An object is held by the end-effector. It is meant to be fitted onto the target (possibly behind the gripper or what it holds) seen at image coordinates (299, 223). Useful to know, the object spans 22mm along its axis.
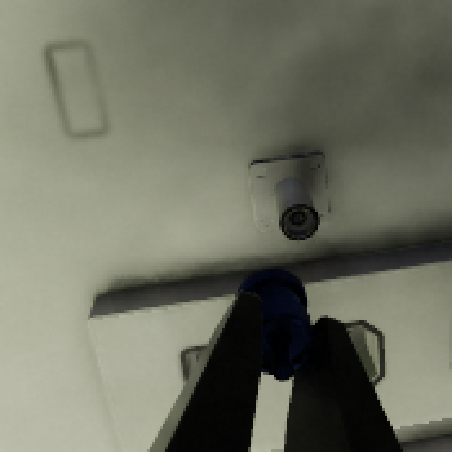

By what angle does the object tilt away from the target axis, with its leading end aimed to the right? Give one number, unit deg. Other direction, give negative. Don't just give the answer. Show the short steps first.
Leading end at [270, 298]
20 mm back along its center line: [282, 366]
If it were straight, that would be at [281, 366]
The difference has a component of 1.3 px to the right
At about 5.94 px/mm, that's 1.3 / 5.94 = 0.2 mm
Its back end leans asin(0.2 / 20) = 1° that way, so its leading end points to the left
Answer: -1
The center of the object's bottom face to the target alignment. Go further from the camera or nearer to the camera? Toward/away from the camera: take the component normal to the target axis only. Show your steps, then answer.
Leading end at [270, 298], target at [299, 223]
Gap along the axis ≈ 6.8 mm
Pushed straight on, it lands at [267, 280]
Its miss has a component of 47.8 px further from the camera
Scale that way ≈ 4.15 px/mm
Offset = 47.8 / 4.15 = 11.5 mm
Answer: Nearer
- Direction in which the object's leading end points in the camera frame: [-0.13, -0.33, 0.94]
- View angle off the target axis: 28 degrees
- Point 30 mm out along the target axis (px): [326, 309]
